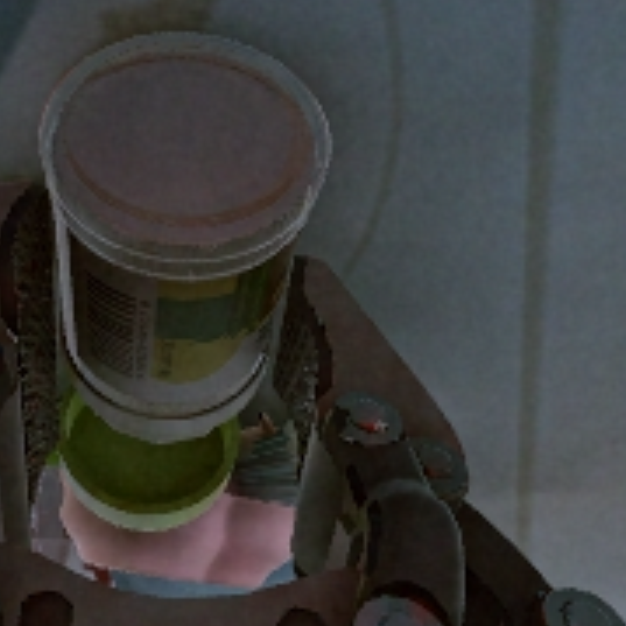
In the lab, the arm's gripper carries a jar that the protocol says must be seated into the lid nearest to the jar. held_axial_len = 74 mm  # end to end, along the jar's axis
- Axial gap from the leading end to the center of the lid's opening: 23.9 mm
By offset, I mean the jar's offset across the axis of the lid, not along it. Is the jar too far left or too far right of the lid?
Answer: right
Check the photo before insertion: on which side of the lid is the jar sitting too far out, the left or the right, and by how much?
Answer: The right, 1.8 mm
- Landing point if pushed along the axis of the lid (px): [156, 417]
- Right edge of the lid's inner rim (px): [230, 433]
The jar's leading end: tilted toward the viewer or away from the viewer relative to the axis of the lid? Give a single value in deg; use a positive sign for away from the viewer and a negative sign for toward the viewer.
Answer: 6
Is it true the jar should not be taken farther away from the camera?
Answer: Yes
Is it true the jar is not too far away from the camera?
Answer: No
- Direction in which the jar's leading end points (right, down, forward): [-0.01, 0.61, 0.79]
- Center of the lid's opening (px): [147, 425]
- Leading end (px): [161, 361]
